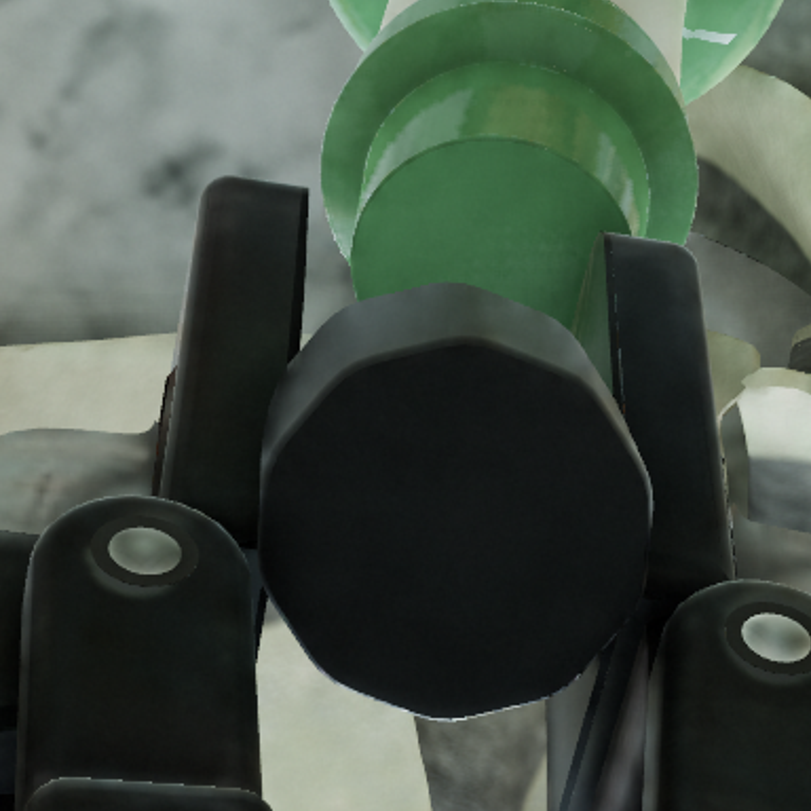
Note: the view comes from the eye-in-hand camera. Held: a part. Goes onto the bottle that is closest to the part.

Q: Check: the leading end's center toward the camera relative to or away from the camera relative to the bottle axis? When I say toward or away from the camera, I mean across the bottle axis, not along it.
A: toward
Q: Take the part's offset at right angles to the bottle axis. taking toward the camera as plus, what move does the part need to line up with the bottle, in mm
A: -1.3 mm
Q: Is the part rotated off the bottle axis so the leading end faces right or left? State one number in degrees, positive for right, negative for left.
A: -5
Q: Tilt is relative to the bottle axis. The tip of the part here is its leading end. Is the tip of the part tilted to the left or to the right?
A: The tip is tilted to the left.
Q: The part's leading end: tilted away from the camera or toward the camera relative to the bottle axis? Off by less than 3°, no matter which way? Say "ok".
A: away
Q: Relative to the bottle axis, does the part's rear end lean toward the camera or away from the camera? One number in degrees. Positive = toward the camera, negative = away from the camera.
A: 13
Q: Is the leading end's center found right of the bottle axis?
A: no
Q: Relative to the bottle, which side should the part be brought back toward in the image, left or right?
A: Right
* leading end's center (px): x=441, y=462
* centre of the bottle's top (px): x=493, y=269
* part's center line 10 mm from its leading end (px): x=448, y=512
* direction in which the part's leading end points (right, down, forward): [-0.08, -0.19, 0.98]
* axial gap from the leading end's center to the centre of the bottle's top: 30.6 mm
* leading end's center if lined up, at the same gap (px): x=456, y=484
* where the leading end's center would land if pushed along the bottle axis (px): x=480, y=250
